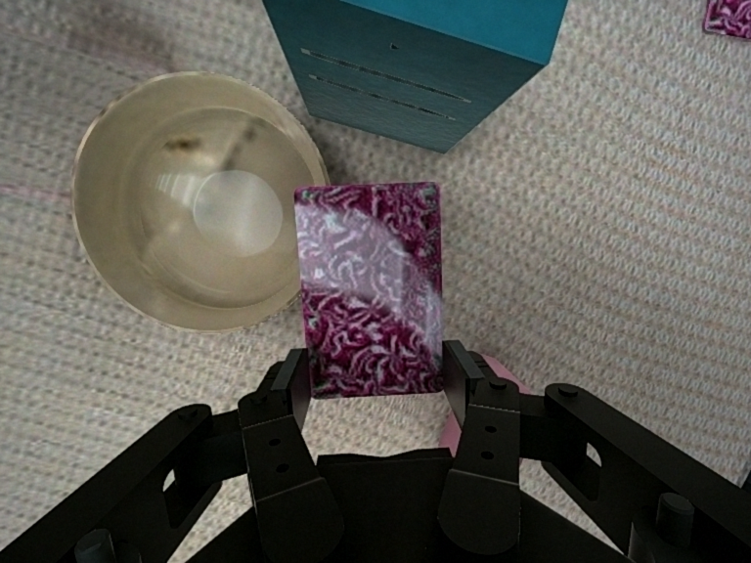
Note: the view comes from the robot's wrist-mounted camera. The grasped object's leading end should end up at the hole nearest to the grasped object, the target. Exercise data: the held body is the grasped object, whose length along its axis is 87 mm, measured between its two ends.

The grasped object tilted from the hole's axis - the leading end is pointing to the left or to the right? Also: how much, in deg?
17 degrees left

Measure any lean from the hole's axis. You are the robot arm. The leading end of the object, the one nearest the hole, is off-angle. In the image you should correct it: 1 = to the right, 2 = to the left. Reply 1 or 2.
1

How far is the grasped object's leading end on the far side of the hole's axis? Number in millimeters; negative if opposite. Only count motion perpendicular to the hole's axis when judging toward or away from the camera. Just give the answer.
0

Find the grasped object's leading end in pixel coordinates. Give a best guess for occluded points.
x=367, y=184

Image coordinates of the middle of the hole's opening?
x=387, y=77

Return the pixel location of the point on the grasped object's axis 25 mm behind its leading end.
x=370, y=248

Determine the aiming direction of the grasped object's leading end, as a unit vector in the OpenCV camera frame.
[-0.05, -0.99, -0.14]

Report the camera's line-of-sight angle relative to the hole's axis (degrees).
68

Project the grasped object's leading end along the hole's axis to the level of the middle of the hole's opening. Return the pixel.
x=394, y=79

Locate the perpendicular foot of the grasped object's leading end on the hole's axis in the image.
x=361, y=182
